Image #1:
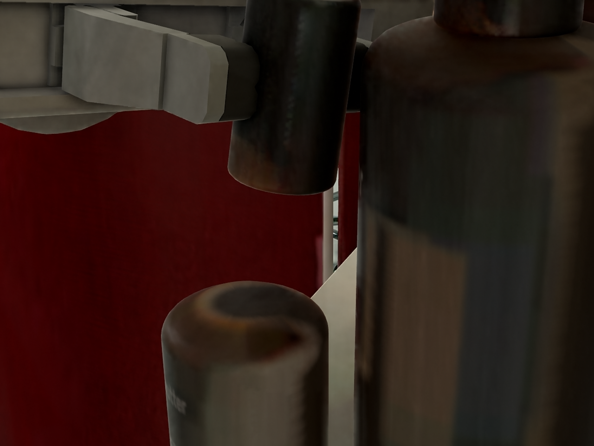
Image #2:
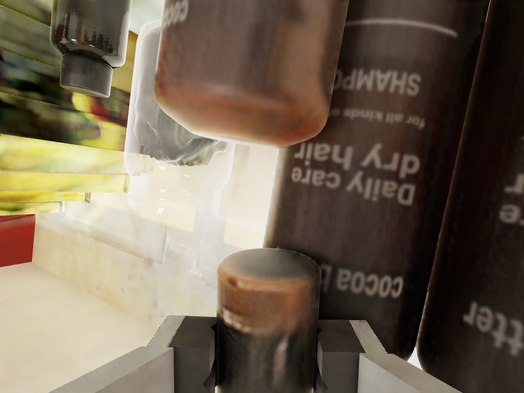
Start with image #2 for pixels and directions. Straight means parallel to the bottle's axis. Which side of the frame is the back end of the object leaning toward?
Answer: Right
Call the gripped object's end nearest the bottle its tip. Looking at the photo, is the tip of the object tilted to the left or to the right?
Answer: To the left.
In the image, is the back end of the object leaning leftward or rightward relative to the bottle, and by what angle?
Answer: Rightward, 7°
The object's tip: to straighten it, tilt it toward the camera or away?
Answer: Away, by 3°.
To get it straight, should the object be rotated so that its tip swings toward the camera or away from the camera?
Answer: Away from the camera
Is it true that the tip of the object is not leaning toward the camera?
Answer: No
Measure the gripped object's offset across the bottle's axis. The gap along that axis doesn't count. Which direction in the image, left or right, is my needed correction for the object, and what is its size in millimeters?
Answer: Left, 12.8 mm
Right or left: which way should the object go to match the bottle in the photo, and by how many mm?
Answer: Left, 12.8 mm
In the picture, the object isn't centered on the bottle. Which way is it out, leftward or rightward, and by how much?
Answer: Rightward, 12.8 mm
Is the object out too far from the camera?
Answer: No
